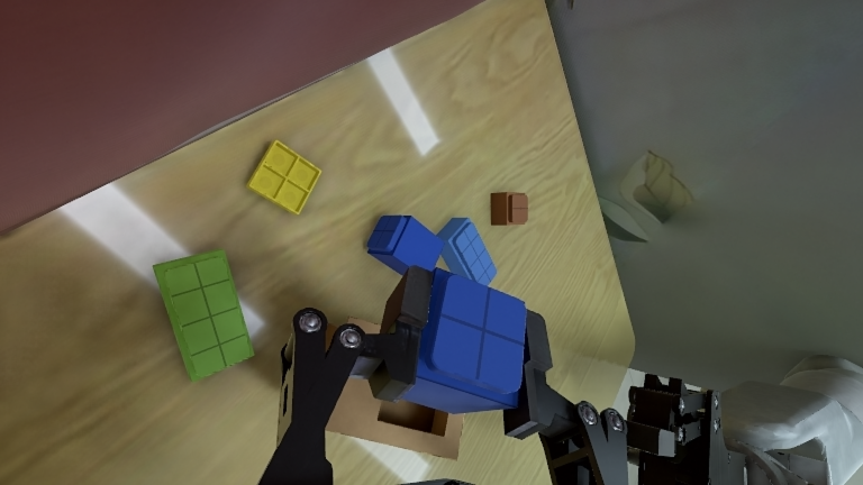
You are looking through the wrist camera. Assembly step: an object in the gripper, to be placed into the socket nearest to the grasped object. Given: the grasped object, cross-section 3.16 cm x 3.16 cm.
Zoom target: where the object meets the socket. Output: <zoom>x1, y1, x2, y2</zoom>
<zoom>320, 250, 540, 470</zoom>
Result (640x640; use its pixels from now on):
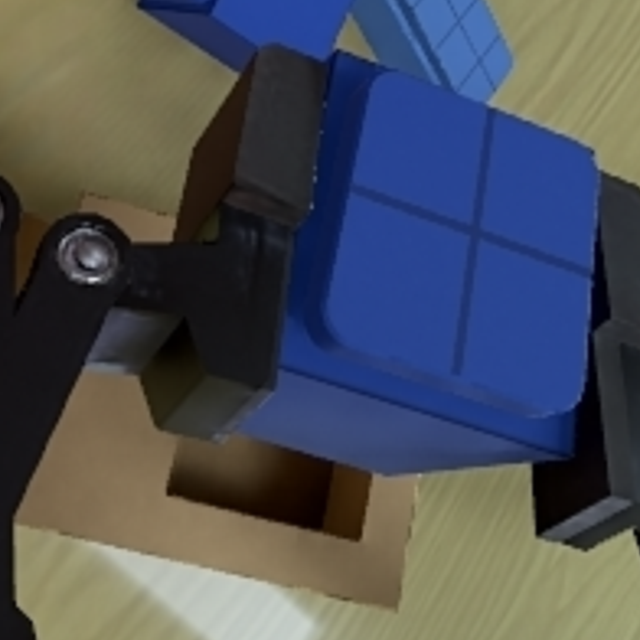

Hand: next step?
Swing the object's back end 8 degrees to the left and 3 degrees toward the bottom of the picture, pivoting on its leading end. Shift the object 1.0 cm to the right and 1.0 cm toward the bottom of the picture. Then slide it straight in.

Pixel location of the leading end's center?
[301, 310]

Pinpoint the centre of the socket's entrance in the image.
[287, 410]

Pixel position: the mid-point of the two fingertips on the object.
[422, 183]

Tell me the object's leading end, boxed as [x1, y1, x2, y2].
[147, 154, 430, 478]

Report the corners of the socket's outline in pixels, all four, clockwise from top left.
[217, 286], [397, 335], [360, 542], [164, 495]

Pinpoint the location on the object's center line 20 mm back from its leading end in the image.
[369, 280]

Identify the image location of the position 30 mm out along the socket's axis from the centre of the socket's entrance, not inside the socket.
[332, 405]

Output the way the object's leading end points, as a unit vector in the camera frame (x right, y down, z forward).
[-0.39, 0.43, 0.82]

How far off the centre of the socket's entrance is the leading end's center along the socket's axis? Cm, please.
Unclear when looking along the axis: roughly 4.2 to 6.2 cm. A look from the side would help.

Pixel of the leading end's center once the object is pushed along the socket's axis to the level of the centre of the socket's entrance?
[228, 346]

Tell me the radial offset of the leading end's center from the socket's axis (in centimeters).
1.5
